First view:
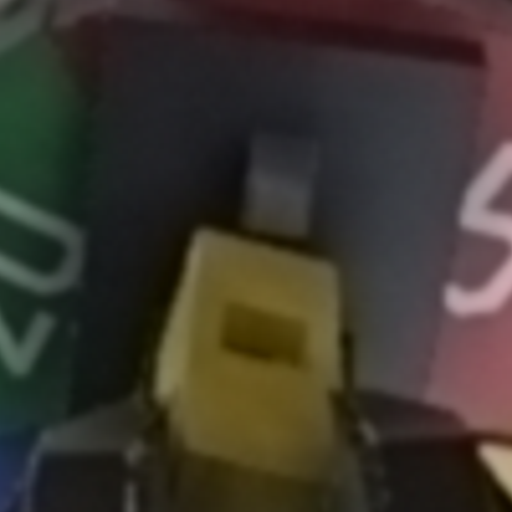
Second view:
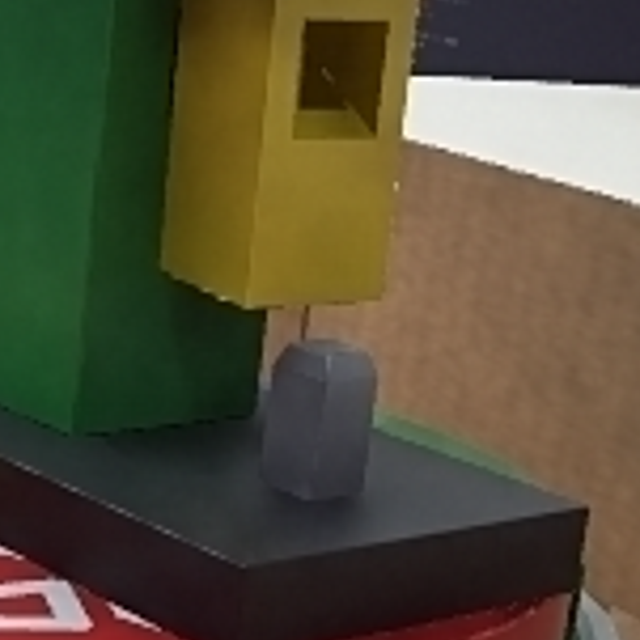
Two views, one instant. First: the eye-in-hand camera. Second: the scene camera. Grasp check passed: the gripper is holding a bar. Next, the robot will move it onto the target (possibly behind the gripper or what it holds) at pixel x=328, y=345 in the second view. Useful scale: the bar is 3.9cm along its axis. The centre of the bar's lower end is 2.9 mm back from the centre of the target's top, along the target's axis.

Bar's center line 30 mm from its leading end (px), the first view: (240, 468)
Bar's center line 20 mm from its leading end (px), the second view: (294, 45)

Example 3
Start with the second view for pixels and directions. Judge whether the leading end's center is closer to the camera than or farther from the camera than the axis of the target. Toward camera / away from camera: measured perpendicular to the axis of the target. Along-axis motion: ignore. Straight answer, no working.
Farther

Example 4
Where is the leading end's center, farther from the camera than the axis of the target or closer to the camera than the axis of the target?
Farther
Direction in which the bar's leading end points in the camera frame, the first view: [0.09, -0.35, 0.93]
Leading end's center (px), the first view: (247, 305)

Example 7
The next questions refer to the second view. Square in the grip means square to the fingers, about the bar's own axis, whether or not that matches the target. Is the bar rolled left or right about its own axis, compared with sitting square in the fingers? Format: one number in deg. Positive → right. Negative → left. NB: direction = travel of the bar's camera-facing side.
-19
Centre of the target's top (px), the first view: (276, 212)
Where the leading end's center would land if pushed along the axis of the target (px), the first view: (249, 292)
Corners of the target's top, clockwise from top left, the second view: (279, 340), (329, 335), (378, 351), (327, 356)
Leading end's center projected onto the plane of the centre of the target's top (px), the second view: (265, 319)
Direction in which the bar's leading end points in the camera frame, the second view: [-0.07, 0.92, 0.38]
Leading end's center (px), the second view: (269, 286)

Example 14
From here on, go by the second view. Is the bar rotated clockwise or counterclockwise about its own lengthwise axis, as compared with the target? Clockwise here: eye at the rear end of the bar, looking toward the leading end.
Clockwise
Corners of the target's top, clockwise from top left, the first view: (251, 182), (309, 190), (301, 242), (244, 234)

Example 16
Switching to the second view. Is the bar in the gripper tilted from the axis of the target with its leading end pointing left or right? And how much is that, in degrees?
Right, 1 degree
